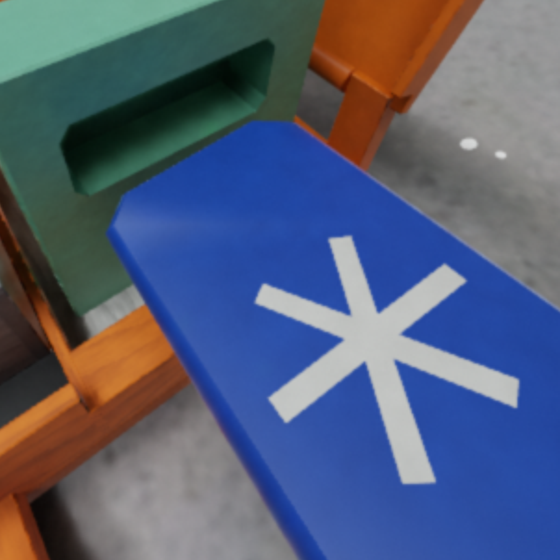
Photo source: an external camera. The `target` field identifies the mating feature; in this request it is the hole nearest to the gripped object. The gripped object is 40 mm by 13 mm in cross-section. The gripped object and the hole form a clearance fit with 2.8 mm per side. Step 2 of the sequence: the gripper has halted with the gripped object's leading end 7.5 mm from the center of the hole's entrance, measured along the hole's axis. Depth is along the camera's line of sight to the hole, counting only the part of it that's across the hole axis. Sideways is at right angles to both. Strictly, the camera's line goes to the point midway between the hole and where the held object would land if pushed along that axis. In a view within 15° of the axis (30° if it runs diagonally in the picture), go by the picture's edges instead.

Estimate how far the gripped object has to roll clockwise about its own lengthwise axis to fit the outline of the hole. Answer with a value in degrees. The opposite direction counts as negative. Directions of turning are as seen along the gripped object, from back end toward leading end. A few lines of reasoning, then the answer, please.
Across its leading end, its midline runs from [122, 214] to [257, 135]
Matched to the hole, that would run from [119, 208] to [258, 142]
So it's rolled about 7° counterclockwise
Final answer: 7
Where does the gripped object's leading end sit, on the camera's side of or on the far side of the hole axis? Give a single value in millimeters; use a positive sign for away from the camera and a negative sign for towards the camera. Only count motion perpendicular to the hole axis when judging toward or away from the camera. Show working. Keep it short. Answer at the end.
Leading end at [193, 173], hole at [178, 116]
Gap along the axis ≈ 7.5 mm
Pushed straight in, it lands at [171, 149]
Its miss has a component of 18.4 px away from the camera
Scale that way ≈ 3.04 px/mm
Offset = 18.4 / 3.04 = 6.1 mm
Final answer: 6.1
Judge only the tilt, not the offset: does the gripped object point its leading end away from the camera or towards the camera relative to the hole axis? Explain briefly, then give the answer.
If it were straight, the gripped object would be seen about 59° from end-on
It's seen about 50° from end-on
Its back end leans 59 - 50 = 9° towards the camera, so its leading end points away from the camera
Final answer: Away
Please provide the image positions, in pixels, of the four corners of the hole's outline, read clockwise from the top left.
[55, 131], [277, 33], [264, 106], [78, 201]
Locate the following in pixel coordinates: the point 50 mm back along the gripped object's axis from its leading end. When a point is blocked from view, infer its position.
[420, 416]
